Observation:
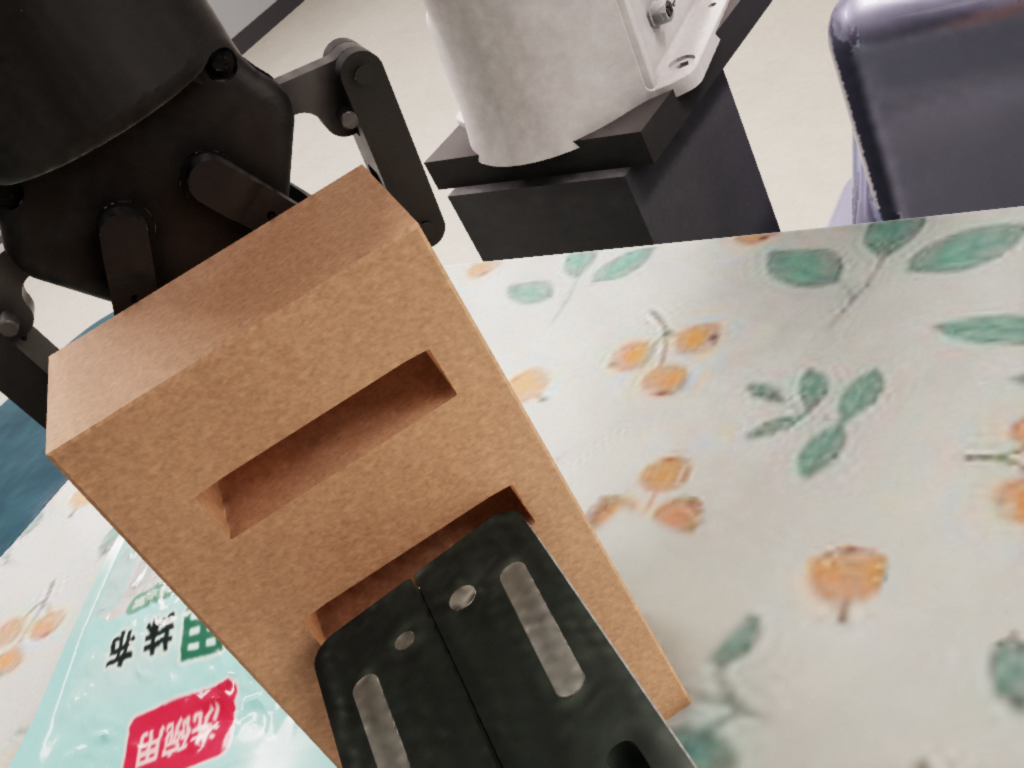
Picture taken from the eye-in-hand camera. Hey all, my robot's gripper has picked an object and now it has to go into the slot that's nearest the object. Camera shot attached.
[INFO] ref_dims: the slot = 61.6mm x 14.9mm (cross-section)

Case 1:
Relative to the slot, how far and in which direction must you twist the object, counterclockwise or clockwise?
Twist it 4.0° clockwise.

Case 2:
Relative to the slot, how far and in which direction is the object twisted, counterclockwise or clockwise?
It's twisted 4.0° counterclockwise.

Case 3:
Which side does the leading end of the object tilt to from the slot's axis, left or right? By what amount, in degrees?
0.4° right

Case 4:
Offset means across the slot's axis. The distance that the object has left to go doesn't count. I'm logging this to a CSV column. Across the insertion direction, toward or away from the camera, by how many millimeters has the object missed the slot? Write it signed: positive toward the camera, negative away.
-2.3

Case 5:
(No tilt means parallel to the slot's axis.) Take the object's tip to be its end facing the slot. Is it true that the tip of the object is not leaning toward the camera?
Yes

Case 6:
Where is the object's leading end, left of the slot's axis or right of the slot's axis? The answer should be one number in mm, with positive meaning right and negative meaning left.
-1.2
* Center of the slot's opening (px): (420, 570)
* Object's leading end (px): (426, 592)
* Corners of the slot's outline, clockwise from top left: (299, 620), (511, 482), (535, 522), (330, 656)
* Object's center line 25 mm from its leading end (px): (455, 654)
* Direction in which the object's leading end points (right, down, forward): [-0.33, -0.39, 0.86]
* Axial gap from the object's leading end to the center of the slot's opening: 6.0 mm
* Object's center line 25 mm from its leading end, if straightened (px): (457, 656)
